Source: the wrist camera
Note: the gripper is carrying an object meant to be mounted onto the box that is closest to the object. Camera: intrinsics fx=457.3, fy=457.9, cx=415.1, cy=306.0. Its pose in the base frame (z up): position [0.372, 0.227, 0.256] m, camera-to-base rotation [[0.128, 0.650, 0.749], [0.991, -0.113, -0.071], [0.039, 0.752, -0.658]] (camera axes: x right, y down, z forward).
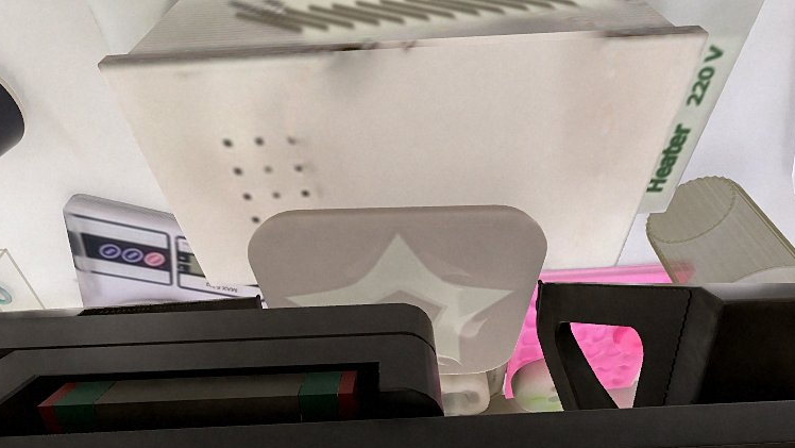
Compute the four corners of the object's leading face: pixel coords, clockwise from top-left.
(240, 209), (551, 201), (504, 357), (300, 363)
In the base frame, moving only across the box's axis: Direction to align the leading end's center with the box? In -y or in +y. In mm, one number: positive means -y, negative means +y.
-6.4
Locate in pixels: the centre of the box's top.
(409, 186)
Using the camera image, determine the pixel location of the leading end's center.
(400, 299)
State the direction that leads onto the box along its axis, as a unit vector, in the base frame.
[0.00, 0.00, -1.00]
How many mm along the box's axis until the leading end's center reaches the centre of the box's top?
29.3 mm
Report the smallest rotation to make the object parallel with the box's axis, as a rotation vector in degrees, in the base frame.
[-1, -4, 0]
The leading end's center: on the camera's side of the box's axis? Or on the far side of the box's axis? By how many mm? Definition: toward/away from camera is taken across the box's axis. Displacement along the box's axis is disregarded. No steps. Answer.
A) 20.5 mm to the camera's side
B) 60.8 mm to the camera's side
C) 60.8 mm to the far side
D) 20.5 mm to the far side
D
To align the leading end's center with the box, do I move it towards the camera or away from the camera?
towards
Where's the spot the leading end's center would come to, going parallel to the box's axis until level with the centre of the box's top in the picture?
(399, 237)
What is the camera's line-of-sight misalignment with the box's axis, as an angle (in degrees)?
34 degrees
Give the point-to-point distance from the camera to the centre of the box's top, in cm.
15.0 cm
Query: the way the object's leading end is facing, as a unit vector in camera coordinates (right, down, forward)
[-0.04, -0.80, 0.60]
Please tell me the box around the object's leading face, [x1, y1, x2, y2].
[240, 201, 551, 363]
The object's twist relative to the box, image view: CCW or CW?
CW
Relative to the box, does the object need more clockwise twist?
No.
